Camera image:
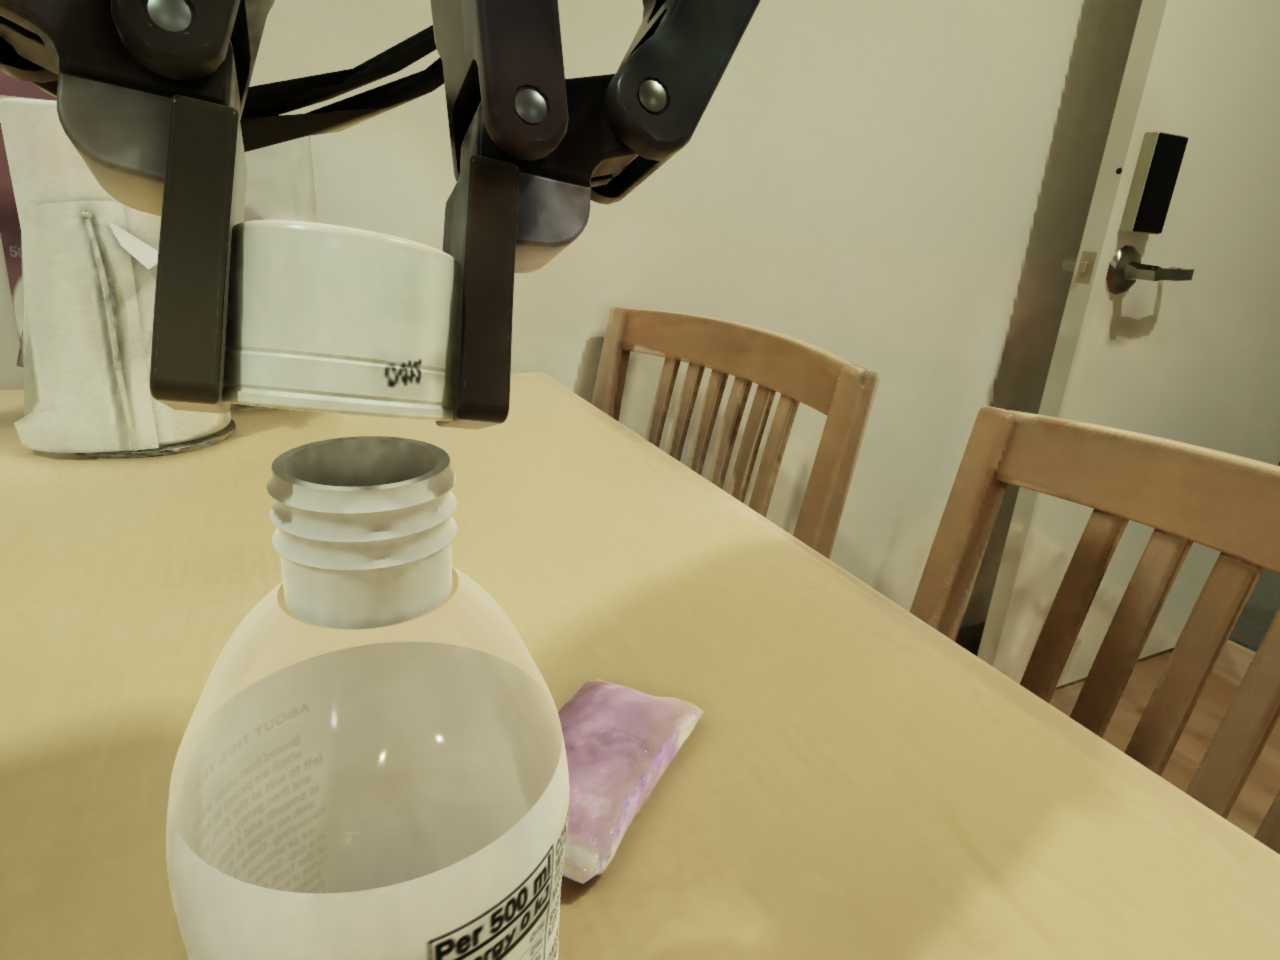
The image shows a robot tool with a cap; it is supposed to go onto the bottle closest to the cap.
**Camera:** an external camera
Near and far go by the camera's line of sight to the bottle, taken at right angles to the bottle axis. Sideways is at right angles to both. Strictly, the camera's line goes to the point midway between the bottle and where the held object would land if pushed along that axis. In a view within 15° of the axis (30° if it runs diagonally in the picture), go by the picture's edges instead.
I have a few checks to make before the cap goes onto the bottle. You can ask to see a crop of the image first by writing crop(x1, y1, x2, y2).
crop(80, 200, 530, 650)
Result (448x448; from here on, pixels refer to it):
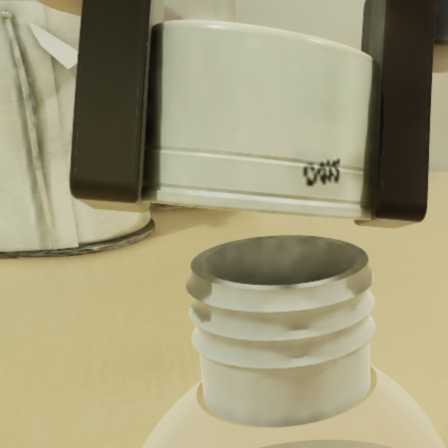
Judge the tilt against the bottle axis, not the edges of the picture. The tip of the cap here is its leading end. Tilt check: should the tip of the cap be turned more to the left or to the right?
right
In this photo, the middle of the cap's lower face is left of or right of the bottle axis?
left
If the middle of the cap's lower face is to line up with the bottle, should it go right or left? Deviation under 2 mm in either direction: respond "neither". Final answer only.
right
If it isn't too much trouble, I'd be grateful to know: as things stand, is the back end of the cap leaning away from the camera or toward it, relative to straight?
Away
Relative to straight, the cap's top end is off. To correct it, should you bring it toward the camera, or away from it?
toward
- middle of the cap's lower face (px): (260, 210)
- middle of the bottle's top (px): (282, 259)
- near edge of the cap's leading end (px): (262, 213)
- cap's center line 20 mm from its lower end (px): (268, 70)
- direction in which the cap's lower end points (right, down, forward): [-0.09, 0.99, 0.08]
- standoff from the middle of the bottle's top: 7.7 mm
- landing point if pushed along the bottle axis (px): (263, 260)
